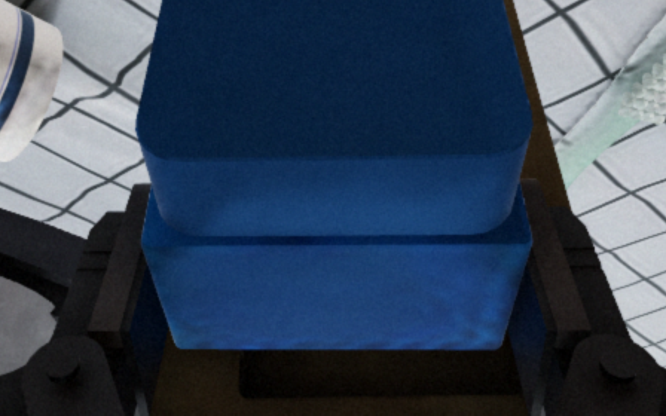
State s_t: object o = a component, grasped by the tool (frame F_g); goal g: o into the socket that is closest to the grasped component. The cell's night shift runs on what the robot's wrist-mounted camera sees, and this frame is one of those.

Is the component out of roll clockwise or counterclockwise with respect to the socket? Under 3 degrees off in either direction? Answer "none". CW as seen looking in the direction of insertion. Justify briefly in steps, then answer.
Across its leading end, its midline runs from (192, 212) to (479, 210)
Matched to the socket, that would run from (191, 216) to (479, 206)
So it's rolled about 2° clockwise
Answer: none
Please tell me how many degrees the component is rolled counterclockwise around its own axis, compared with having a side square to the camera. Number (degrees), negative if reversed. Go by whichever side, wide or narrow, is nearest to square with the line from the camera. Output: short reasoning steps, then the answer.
Across its leading end, its midline runs from (192, 212) to (479, 210)
Square to the camera, that would run from (192, 213) to (479, 209)
So it's rolled about 0°
Answer: 0
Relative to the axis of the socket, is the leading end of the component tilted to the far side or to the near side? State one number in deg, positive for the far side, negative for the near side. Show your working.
Leading end at (334, 211)
50 mm back along its center line: (330, 48)
If it were straight, that would be at (340, 61)
The difference has a component of 12.7 px to the far side
At about 4.28 px/mm, that's 12.7 / 4.28 = 3.0 mm
Its rear end leans asin(3.0 / 50) = 3° that way, so its leading end points to the near side
Answer: -3
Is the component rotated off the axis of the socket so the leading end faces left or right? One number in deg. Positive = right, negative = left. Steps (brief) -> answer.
Leading end at (334, 211)
50 mm back along its center line: (330, 48)
If it were straight, that would be at (340, 61)
The difference has a component of 11.1 px left
At about 5.74 px/mm, that's 11.1 / 5.74 = 1.9 mm
Its rear end leans asin(1.9 / 50) = 2° that way, so its leading end points right
Answer: 2
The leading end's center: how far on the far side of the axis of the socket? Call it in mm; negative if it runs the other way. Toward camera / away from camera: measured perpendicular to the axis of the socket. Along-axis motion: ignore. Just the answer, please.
-2.2
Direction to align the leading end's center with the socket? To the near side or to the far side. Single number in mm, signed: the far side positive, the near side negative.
2.2
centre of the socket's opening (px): (386, 248)
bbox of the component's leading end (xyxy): [173, 102, 503, 350]
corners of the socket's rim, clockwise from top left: (247, 135), (502, 130), (563, 393), (238, 398)
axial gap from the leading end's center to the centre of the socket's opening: 18.4 mm
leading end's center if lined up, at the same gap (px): (391, 208)
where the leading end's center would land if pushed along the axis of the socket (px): (333, 251)
